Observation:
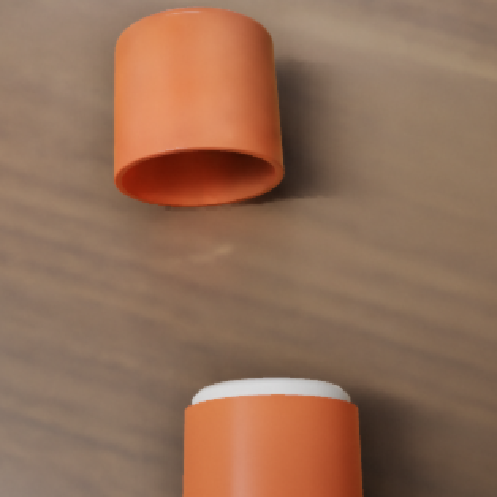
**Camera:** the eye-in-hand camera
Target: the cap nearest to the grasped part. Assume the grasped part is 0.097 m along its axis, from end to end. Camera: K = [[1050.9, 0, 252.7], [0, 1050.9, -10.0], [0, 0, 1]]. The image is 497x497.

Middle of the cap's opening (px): (199, 179)
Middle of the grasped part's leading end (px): (271, 392)
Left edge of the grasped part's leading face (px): (192, 393)
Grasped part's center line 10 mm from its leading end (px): (272, 468)
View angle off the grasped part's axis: 79.3°
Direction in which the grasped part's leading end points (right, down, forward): [-0.01, -0.85, 0.52]
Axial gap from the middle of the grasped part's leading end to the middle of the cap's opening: 33.2 mm
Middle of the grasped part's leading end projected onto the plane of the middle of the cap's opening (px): (256, 174)
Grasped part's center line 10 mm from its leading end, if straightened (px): (276, 468)

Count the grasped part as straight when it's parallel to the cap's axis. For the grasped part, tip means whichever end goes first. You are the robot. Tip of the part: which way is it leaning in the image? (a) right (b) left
a

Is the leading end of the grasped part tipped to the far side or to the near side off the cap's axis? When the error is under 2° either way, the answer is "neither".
neither
